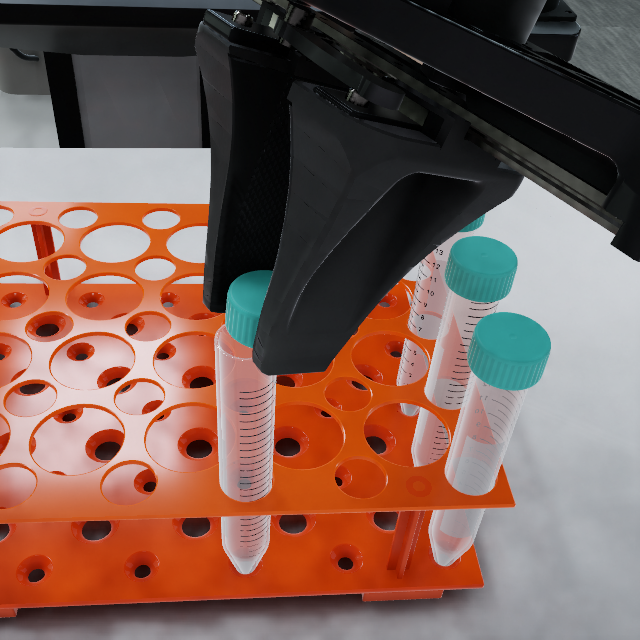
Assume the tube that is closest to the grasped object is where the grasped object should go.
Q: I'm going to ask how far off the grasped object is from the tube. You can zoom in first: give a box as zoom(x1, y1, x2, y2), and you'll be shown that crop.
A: zoom(190, 250, 350, 410)
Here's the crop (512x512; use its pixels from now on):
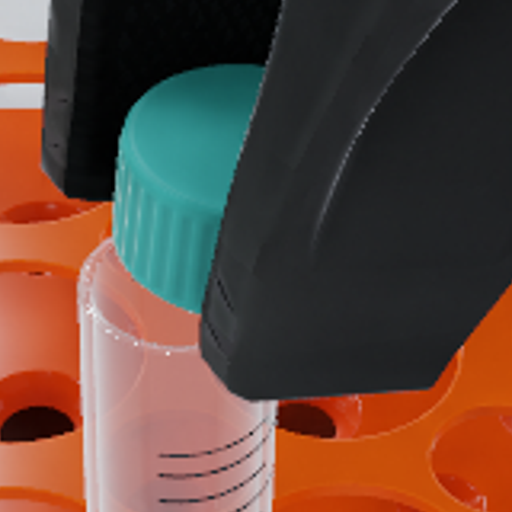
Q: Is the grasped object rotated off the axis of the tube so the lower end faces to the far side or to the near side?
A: Near side
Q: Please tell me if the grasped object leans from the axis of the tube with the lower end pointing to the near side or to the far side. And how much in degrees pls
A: 2.0 degrees to the near side
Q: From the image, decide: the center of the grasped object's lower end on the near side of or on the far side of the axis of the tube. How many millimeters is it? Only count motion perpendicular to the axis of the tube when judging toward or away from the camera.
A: 3 mm to the far side
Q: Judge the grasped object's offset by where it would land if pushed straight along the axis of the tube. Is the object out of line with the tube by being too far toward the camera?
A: No
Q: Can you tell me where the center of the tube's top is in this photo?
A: [180, 284]
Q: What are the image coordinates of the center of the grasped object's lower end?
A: [241, 238]
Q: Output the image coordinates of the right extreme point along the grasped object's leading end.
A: [370, 247]
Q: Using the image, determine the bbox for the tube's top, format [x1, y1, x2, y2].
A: [77, 217, 280, 355]
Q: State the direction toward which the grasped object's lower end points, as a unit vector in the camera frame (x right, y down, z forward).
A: [-0.13, 0.77, 0.62]
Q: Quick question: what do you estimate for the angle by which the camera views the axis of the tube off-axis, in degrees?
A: 47.2
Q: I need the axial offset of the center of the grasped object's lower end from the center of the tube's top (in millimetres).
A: 2
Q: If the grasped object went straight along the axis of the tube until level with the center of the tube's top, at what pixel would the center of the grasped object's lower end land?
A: [241, 259]
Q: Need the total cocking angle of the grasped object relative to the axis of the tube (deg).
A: 3.9
